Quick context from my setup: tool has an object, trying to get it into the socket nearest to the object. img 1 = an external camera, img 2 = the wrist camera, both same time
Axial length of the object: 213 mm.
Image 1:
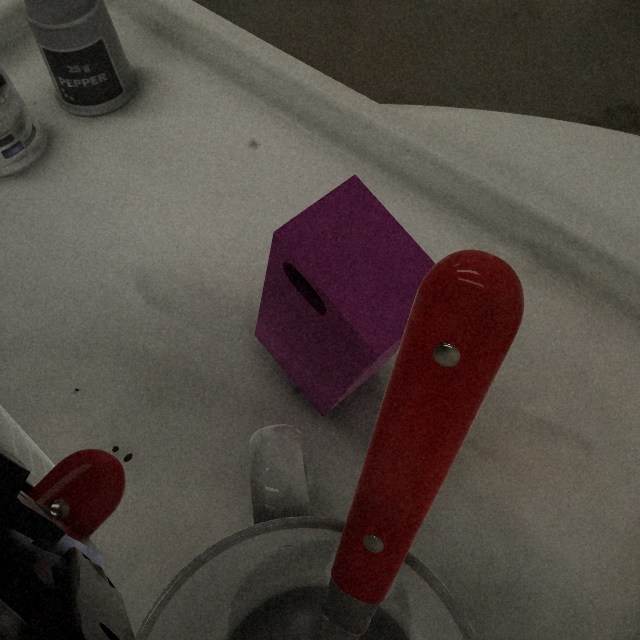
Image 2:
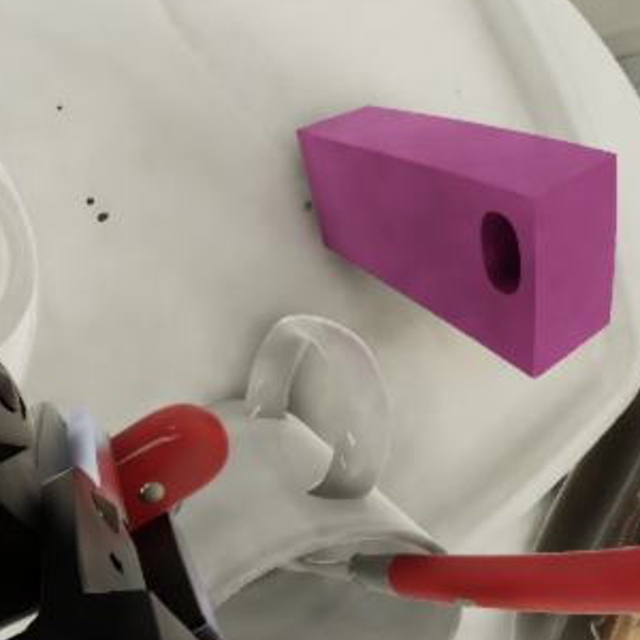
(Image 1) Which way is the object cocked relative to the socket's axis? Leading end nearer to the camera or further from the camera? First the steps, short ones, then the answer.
Leading end at (116, 457)
10 mm back along its center line: (85, 488)
If it were straight, that would be at (81, 483)
The difference has a component of 0.4 px nearer to the camera
At about 0.47 px/mm, that's 0.4 / 0.47 = 0.9 mm
Its back end leans asin(0.9 / 10) = 5° that way, so its leading end points further from the camera
=> Further
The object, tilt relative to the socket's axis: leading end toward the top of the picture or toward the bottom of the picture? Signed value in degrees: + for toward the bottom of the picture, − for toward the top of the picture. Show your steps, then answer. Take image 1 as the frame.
Leading end at (116, 457)
10 mm back along its center line: (85, 488)
If it were straight, that would be at (81, 483)
The difference has a component of 5.8 px toward the bottom of the picture
At about 4.06 px/mm, that's 5.8 / 4.06 = 1.4 mm
Its back end leans asin(1.4 / 10) = 8° that way, so its leading end points toward the top of the picture
=> -8
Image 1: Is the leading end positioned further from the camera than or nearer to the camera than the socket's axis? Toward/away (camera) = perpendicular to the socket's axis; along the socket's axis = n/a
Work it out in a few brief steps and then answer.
Image 1: leading end at (116, 457), socket at (304, 288)
Image 2: leading end at (222, 422), socket at (500, 254)
Let g be the gap along the axis, d the offset away from image 1's camera, and s the offset downward in image 1
s ≈ 5.5 mm
In image 1 it looks 63.3 mm out along the axis: 0.95 g + 0.31 d = 63.3
In image 2 it looks 4.7 mm across the axis (down is positive): -0.74 d + 0.67 s = 4.7
Solving: g = 67.1 mm, d = -1.4 mm
=> Nearer
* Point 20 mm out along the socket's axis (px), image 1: (249, 330)
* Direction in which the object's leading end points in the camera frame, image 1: [0.64, -0.68, 0.37]
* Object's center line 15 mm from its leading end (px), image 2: (151, 467)
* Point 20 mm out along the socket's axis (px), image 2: (430, 291)
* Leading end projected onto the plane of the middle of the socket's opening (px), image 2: (502, 277)
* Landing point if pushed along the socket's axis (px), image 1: (317, 303)
